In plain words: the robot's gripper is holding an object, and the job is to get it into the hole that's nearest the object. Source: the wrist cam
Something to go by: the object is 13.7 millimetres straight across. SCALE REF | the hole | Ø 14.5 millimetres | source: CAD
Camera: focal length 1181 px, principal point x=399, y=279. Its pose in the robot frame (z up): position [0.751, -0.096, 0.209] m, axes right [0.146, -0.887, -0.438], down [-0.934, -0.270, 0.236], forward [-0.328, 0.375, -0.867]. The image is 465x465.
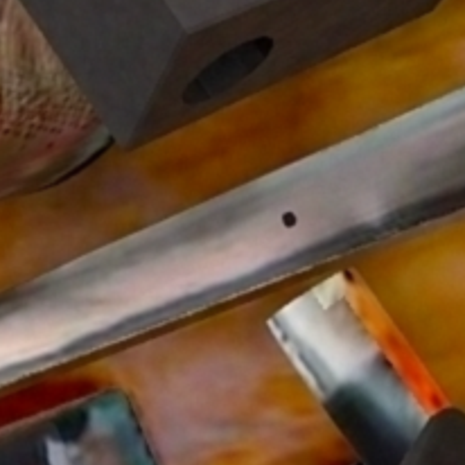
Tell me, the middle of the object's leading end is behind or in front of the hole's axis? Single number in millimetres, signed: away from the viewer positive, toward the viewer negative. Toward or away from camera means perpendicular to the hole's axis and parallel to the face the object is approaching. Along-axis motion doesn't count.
-0.8

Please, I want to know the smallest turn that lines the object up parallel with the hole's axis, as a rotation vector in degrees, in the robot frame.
[0, 0, 0]
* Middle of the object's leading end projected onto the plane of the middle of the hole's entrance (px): x=176, y=103

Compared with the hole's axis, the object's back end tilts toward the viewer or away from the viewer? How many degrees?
Toward, 1°

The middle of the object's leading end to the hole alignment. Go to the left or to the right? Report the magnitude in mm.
Right, 7.9 mm

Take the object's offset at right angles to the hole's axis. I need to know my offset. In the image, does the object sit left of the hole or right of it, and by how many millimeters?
Left of it, 7.9 mm

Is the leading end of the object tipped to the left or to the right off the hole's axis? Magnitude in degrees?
0°
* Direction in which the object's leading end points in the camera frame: [-0.57, -0.82, 0.08]

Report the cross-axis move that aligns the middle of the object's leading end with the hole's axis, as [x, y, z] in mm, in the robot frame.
[4.7, -4.1, -4.9]
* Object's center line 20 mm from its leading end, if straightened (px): x=398, y=423
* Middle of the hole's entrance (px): x=228, y=71
